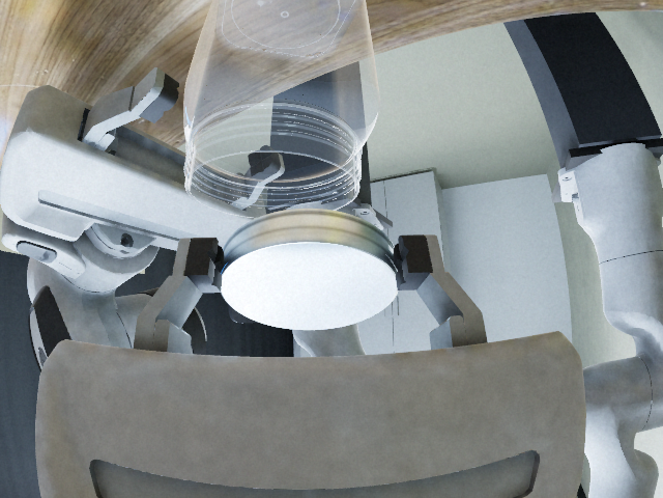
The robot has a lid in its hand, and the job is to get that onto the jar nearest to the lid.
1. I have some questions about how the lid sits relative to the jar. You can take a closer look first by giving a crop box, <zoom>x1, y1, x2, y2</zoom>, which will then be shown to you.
<zoom>40, 30, 410, 400</zoom>
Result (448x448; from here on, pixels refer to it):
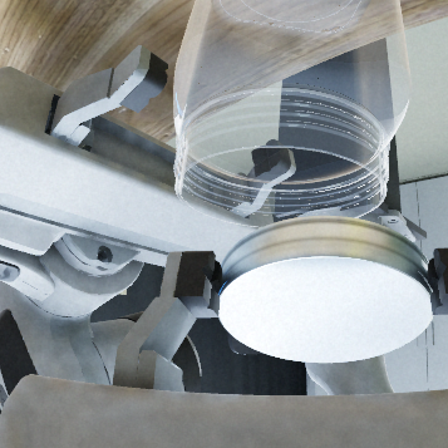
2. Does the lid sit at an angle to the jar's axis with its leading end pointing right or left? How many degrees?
right, 2°
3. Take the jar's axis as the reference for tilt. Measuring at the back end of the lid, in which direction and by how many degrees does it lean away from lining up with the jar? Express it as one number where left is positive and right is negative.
+2°
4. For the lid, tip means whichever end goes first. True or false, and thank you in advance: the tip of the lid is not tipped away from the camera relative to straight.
False
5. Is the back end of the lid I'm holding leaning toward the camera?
Yes.
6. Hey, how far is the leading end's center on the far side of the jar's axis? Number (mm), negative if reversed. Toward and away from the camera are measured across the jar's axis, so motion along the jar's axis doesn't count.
21
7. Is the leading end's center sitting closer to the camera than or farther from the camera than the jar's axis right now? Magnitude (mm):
farther, 21 mm
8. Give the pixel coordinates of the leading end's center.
(325, 288)
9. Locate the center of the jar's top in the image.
(280, 197)
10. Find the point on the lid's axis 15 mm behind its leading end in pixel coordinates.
(325, 322)
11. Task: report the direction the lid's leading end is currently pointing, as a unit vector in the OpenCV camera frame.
[-0.04, -0.80, 0.60]
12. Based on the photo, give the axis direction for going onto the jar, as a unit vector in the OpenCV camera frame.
[-0.03, -0.98, 0.20]
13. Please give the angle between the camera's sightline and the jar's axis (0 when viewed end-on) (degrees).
68°
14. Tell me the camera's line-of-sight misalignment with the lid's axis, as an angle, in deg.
57°
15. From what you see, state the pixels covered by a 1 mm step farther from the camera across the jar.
1.0
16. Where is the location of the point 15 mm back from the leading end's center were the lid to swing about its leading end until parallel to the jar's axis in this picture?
(326, 326)
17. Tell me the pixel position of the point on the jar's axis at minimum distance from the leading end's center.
(279, 280)
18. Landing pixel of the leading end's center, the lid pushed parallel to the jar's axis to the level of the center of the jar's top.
(324, 216)
